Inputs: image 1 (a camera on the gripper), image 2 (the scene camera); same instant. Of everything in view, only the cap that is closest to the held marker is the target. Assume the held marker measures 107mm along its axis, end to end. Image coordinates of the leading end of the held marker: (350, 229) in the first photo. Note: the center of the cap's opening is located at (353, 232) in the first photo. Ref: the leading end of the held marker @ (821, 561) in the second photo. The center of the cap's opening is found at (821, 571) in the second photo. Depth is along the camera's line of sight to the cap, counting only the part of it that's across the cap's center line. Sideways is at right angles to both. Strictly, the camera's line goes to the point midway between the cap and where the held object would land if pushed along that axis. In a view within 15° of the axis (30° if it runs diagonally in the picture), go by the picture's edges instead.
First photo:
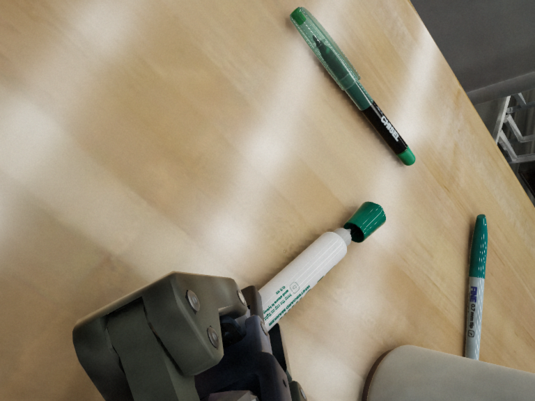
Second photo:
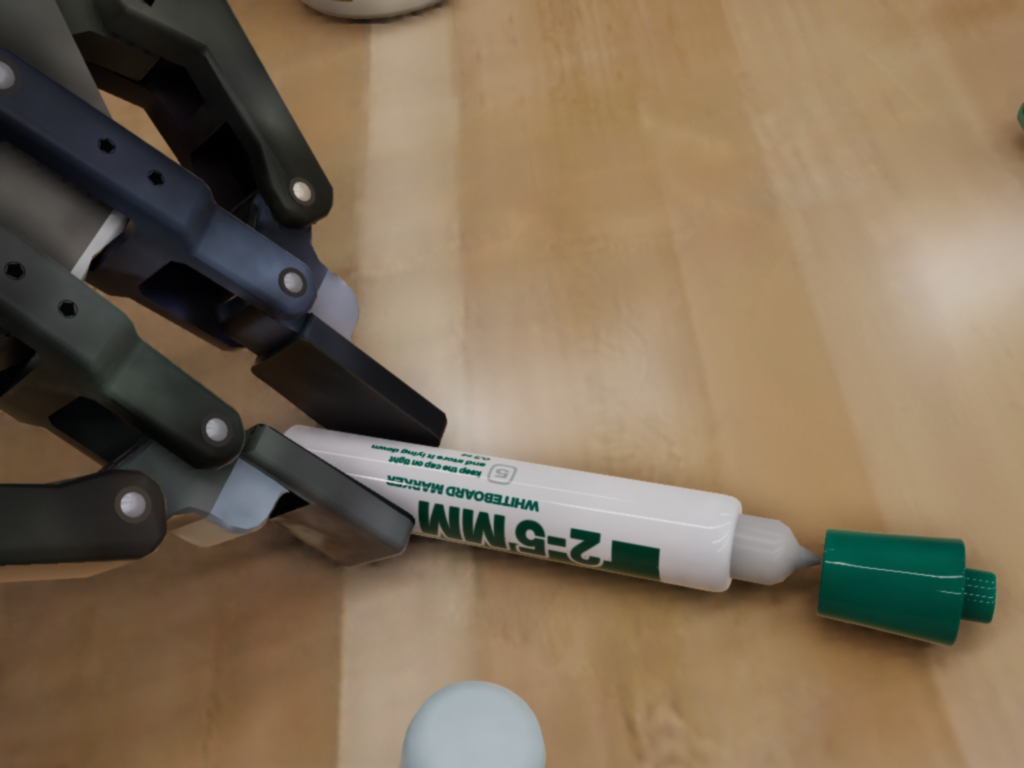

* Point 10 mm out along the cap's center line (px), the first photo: (344, 242)
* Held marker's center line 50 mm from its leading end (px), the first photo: (296, 279)
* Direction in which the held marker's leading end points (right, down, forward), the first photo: [0.68, -0.49, 0.54]
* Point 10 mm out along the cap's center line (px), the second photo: (762, 562)
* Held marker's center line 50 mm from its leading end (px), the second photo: (550, 513)
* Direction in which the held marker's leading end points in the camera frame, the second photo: [0.94, 0.13, -0.31]
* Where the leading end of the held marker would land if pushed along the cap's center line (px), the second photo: (822, 561)
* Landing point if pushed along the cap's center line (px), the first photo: (350, 229)
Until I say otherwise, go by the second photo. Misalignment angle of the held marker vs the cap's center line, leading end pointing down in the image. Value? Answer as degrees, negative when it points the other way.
1.4
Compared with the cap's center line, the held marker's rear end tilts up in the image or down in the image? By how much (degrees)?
Up, 1.4°
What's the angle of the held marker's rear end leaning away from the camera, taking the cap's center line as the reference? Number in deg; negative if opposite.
0.1
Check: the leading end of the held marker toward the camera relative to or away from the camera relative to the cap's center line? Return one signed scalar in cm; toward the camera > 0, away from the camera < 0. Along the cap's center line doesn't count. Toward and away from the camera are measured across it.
-0.2
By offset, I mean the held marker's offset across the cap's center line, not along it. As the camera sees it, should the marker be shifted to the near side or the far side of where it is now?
the near side
